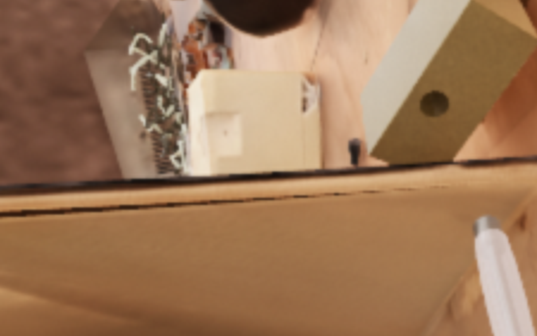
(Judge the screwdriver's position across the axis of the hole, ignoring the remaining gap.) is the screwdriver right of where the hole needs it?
yes
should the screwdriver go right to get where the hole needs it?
no
